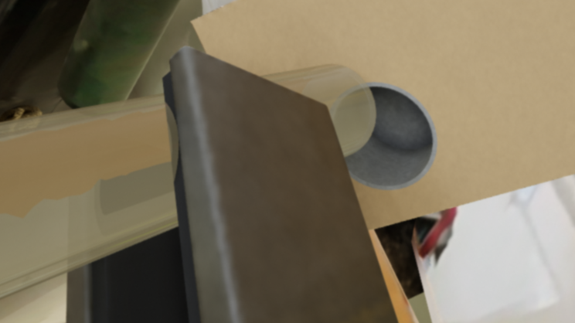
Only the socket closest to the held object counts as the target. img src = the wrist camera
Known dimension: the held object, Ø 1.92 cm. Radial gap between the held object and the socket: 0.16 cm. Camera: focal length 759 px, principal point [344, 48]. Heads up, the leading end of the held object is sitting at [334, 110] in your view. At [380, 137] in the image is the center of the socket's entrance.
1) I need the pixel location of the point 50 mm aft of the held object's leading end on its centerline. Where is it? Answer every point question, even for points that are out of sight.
[172, 157]

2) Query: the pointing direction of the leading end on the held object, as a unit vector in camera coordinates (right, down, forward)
[0.47, -0.07, 0.88]

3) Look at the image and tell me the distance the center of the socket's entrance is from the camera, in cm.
16.0 cm

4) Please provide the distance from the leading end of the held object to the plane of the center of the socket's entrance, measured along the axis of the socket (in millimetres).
3.7 mm

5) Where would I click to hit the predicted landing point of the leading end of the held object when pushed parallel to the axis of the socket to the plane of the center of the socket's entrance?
[340, 104]

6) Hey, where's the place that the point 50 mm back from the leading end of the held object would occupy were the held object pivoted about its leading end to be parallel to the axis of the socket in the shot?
[219, 230]

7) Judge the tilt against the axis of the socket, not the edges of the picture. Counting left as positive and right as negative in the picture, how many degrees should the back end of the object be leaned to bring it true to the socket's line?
-9°

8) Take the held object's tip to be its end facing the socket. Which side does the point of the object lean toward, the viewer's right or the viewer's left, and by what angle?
The viewer's right, 9°

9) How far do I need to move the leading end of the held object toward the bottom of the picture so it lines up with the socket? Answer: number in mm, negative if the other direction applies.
6.3

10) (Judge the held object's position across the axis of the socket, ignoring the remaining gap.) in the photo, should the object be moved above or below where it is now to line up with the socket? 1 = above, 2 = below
2

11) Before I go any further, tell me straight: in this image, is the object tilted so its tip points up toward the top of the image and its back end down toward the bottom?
No
